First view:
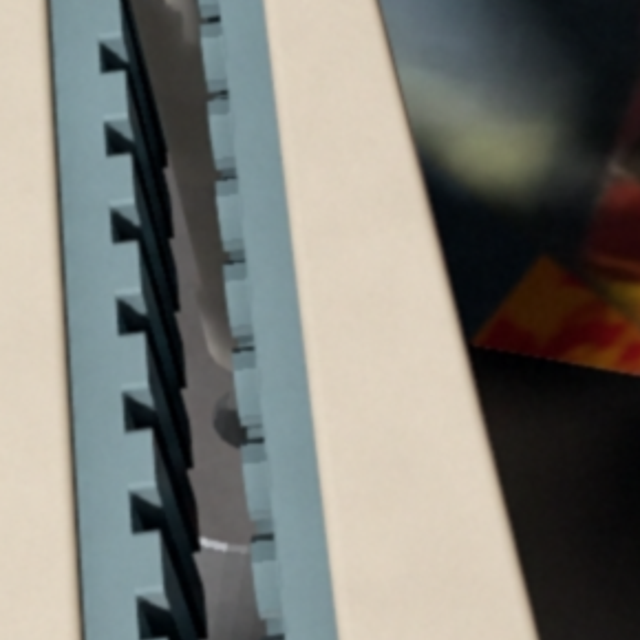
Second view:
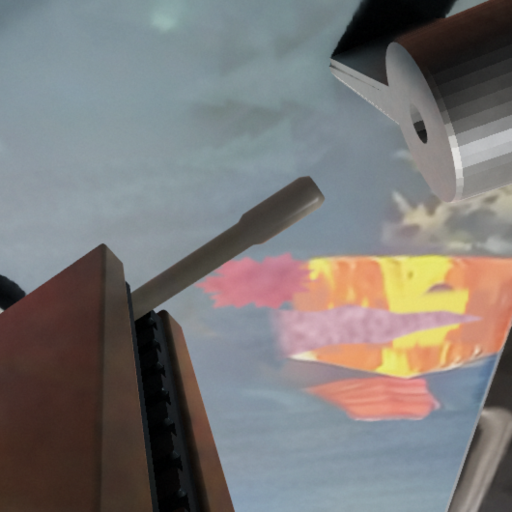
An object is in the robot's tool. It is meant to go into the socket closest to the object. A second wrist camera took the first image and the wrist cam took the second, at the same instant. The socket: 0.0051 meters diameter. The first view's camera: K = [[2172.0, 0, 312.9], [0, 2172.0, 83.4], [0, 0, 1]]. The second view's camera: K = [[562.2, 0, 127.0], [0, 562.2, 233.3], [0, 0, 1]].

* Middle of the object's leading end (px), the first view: (244, 346)
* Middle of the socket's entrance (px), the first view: (248, 418)
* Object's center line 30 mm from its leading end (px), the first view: (188, 95)
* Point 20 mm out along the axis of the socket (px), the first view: (277, 238)
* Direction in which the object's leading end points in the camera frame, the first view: [0.07, 0.53, 0.85]
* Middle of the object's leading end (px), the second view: (316, 187)
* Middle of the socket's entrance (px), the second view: (418, 123)
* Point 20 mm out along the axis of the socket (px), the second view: (251, 184)
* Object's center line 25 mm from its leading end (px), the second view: (147, 297)
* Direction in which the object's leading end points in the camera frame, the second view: [0.80, -0.55, -0.24]
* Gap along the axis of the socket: 13 mm
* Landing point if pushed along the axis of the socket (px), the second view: (430, 146)
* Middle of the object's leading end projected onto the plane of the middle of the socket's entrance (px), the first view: (227, 457)
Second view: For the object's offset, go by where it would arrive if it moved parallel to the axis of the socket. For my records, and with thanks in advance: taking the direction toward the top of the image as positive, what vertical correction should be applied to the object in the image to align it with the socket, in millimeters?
+3 mm
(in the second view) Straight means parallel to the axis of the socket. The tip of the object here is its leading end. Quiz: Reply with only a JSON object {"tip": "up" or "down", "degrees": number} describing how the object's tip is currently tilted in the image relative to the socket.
{"tip": "up", "degrees": 14.1}
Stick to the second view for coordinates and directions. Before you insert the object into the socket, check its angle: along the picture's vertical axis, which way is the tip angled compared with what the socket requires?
Up
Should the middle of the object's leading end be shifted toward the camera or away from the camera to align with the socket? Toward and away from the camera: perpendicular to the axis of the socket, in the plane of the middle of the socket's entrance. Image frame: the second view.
Away
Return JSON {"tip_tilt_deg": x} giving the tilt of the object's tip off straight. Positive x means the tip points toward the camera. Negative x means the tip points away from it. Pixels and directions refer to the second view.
{"tip_tilt_deg": -1.8}
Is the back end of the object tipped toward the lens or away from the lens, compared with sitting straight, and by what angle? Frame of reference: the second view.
Toward the lens, 1.8°
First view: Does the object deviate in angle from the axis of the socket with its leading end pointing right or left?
Right
